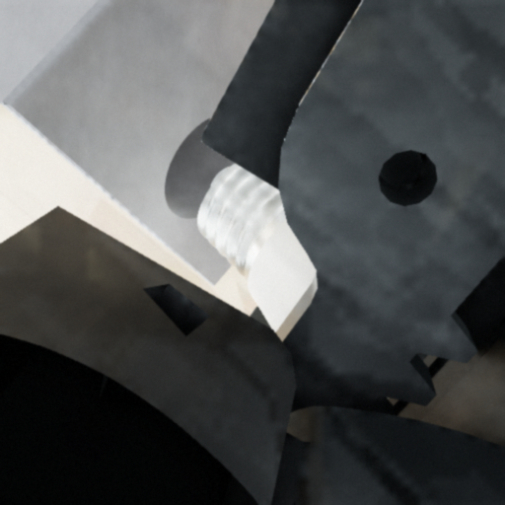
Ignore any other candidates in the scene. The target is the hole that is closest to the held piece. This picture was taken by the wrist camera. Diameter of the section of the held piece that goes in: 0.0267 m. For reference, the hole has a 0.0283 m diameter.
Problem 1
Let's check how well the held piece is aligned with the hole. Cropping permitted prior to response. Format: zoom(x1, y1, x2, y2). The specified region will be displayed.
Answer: zoom(120, 70, 350, 300)
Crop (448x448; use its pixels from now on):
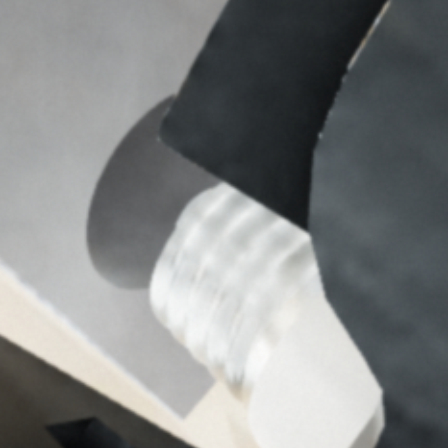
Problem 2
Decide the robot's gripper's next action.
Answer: Swing the held piece's back end 6° toward the top of the picture, pivoting on its leading end. Shift the held piece 0.6 mm toward the top of the picture and 4.6 mm toward the viewer. Then guide it straight in.
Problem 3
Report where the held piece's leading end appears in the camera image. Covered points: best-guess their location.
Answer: (196, 211)
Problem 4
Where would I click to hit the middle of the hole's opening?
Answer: (176, 191)
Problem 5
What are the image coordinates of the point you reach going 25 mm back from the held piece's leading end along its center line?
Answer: (330, 332)
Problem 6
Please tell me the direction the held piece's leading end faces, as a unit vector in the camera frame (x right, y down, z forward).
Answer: [-0.65, -0.63, 0.43]
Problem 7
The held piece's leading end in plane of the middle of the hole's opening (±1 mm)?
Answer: Yes
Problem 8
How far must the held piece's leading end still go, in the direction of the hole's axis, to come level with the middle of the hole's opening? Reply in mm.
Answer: 1.0 mm
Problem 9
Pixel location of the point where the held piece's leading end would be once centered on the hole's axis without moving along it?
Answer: (182, 195)
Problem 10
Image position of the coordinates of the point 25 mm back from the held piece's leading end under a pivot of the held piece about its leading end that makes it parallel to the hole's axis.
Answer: (343, 314)
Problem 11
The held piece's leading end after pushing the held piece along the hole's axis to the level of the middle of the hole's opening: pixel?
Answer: (191, 207)
